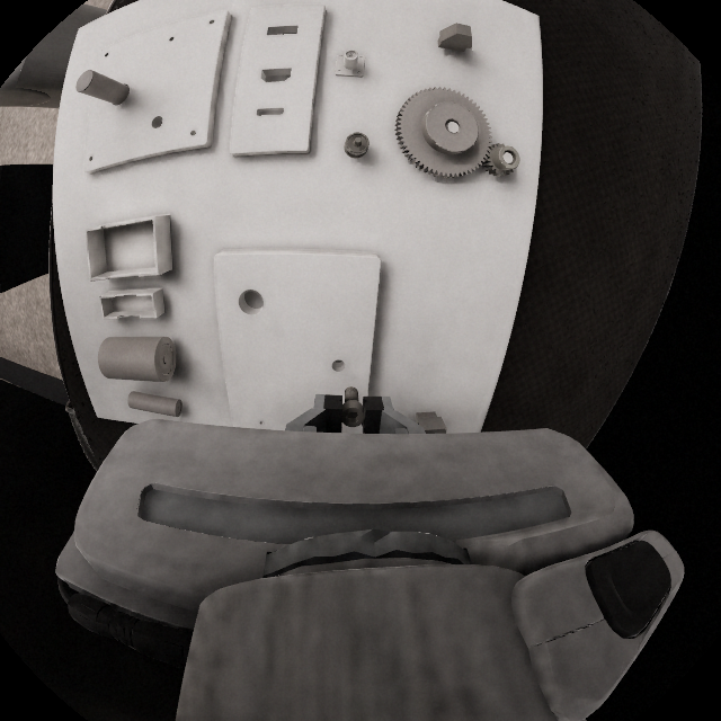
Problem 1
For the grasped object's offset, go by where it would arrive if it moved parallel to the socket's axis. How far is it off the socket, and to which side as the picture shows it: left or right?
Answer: 7.3 mm to the right

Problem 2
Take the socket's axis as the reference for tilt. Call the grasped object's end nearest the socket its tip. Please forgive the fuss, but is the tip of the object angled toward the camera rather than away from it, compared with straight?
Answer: No

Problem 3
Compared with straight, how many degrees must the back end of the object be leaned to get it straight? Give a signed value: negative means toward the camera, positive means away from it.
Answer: +4°

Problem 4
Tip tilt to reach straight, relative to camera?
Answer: 4° toward the camera.

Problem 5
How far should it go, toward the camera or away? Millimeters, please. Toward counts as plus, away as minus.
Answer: +2.4 mm

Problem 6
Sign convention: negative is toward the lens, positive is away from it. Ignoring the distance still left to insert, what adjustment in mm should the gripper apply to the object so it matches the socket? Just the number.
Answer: -2.4
